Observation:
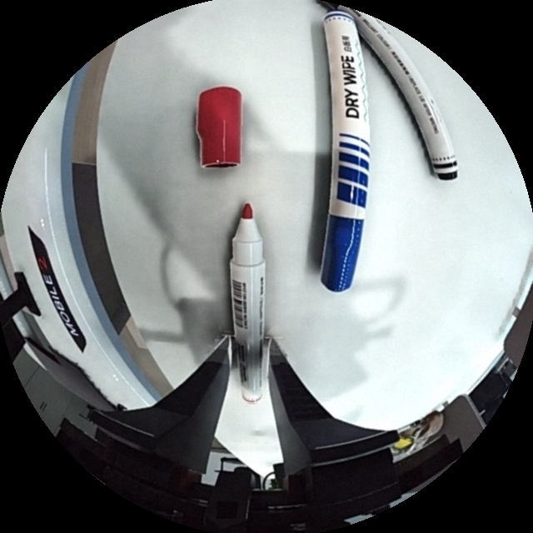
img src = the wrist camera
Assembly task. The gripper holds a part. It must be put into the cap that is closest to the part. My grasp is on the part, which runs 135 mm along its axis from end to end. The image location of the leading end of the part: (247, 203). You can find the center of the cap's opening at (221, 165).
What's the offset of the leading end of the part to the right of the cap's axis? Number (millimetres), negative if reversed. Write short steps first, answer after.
Leading end at (247, 203), cap at (221, 165)
Gap along the axis ≈ 15.1 mm
Pushed straight in, it lands at (247, 165)
Its miss has a component of 26.5 px to the right
Scale that way ≈ 2.68 px/mm
Offset = 26.5 / 2.68 = 9.9 mm
Answer: 9.9
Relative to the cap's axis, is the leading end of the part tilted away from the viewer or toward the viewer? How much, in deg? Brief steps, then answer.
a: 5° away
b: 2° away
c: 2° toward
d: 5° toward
If it were straight, the part would be seen about 95° from end-on
It's seen about 93° from end-on
Its tail end leans 95 - 93 = 2° toward the viewer, so its leading end points away from the viewer
Answer: b
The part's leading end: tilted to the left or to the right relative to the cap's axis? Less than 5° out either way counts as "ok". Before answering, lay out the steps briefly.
Leading end at (247, 203)
50 mm back along its center line: (248, 312)
If it were straight, that would be at (251, 309)
The difference has a component of 3.2 px to the left
At about 2.06 px/mm, that's 3.2 / 2.06 = 1.6 mm
Its tail end leans asin(1.6 / 50) = 2° that way, so its leading end points to the right
Answer: ok
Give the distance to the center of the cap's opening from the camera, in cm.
7.3 cm
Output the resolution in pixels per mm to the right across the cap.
2.7
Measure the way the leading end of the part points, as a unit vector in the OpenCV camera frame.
[0.03, -0.93, -0.37]
